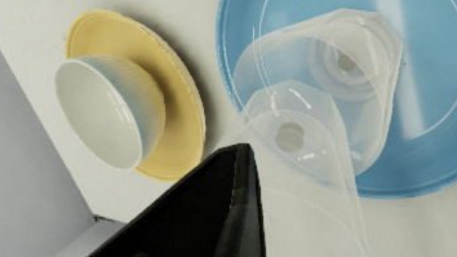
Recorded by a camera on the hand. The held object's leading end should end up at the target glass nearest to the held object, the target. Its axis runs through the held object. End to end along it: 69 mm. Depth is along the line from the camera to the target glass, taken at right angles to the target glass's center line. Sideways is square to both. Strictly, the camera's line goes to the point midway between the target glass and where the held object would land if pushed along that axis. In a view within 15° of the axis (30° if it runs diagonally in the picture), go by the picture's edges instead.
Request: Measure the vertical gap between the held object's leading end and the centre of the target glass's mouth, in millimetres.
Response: 8.0

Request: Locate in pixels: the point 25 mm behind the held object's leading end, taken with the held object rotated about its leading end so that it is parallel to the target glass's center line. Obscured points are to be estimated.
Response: (266, 151)

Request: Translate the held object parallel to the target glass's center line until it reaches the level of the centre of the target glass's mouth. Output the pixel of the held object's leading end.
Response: (301, 113)

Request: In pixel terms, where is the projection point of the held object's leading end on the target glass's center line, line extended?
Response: (293, 119)

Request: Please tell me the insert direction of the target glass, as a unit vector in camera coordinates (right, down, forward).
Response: [0.49, -0.42, 0.76]

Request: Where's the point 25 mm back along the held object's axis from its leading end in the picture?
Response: (285, 158)

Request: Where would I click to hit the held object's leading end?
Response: (293, 121)

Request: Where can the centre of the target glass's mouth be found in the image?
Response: (300, 111)

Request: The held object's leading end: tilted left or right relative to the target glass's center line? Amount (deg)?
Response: 17° left

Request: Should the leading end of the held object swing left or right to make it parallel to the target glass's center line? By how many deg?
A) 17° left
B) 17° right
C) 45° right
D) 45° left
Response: B

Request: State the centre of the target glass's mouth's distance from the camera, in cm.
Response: 16.7 cm
